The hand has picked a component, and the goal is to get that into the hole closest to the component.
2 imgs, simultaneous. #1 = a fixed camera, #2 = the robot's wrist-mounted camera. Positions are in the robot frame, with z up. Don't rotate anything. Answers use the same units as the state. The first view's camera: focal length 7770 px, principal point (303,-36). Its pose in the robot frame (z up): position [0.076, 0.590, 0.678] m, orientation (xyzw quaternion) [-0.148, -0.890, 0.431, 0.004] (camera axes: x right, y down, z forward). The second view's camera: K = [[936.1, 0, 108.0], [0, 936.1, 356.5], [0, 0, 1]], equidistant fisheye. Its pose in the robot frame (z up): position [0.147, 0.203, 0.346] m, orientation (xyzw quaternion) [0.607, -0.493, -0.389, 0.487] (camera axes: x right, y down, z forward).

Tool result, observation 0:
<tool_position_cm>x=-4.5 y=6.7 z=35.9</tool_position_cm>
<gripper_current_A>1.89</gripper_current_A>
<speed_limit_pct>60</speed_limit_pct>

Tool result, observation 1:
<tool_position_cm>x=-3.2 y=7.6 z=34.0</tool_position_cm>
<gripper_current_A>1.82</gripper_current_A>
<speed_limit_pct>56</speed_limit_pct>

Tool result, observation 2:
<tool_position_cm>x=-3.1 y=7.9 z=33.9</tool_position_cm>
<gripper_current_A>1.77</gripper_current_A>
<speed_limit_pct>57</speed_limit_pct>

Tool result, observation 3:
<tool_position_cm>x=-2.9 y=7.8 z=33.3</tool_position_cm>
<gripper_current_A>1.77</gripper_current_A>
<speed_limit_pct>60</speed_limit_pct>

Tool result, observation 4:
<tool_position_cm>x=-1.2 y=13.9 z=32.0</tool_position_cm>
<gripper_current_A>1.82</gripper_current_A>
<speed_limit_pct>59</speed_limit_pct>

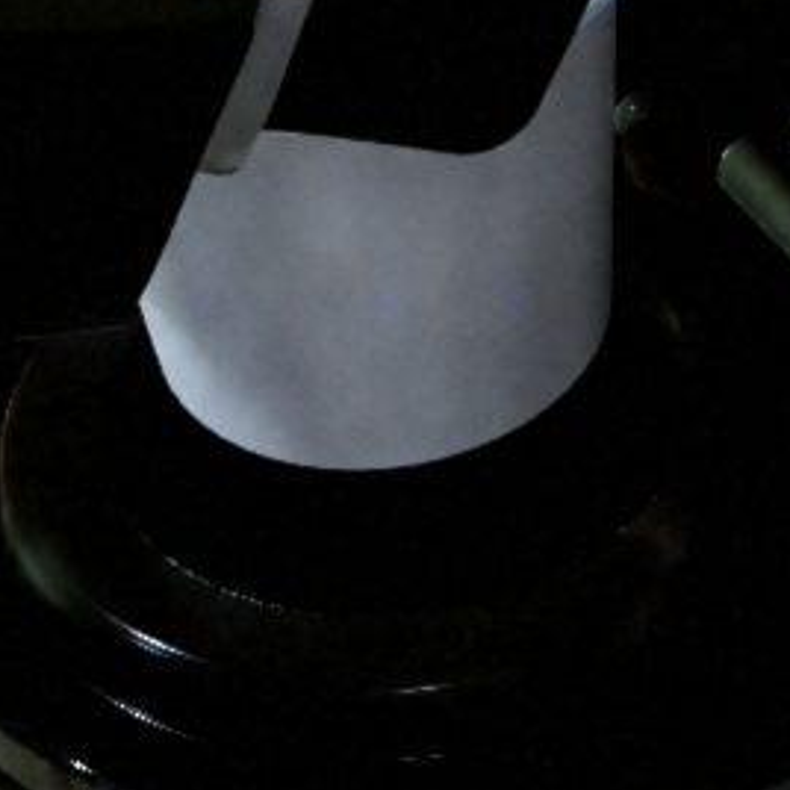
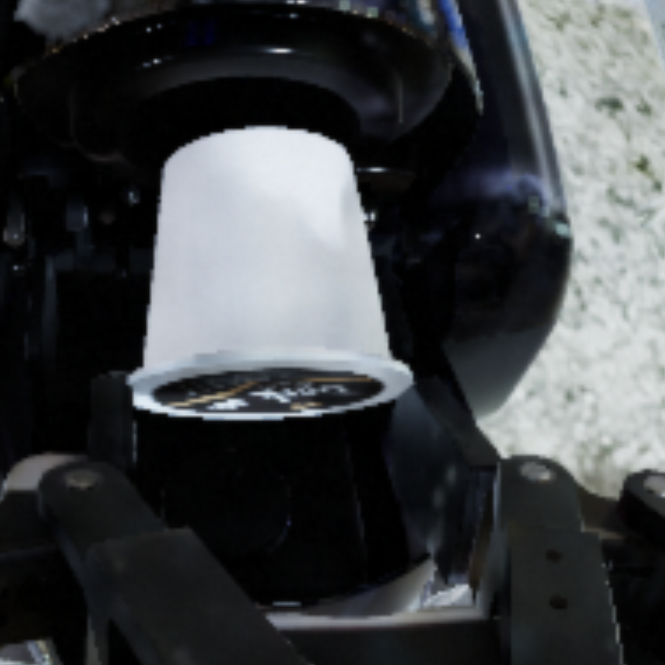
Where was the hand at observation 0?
x=-4.5 y=6.7 z=35.9
